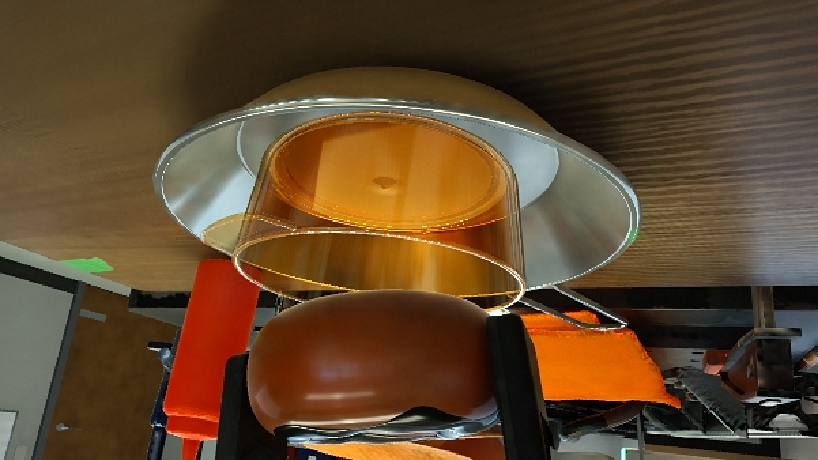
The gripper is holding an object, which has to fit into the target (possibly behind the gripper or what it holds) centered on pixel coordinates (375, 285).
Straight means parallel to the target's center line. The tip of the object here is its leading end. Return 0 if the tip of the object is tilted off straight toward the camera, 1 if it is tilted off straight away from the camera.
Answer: 1
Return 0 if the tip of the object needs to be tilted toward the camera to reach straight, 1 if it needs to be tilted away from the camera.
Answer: 0
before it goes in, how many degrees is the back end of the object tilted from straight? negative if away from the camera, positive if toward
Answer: +4.5°
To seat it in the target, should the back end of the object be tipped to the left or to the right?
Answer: left
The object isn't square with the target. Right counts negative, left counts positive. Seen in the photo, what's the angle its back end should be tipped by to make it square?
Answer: 7.6°
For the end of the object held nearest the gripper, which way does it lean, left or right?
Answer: right
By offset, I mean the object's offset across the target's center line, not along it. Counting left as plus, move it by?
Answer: 2.2 mm
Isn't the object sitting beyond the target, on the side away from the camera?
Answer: No
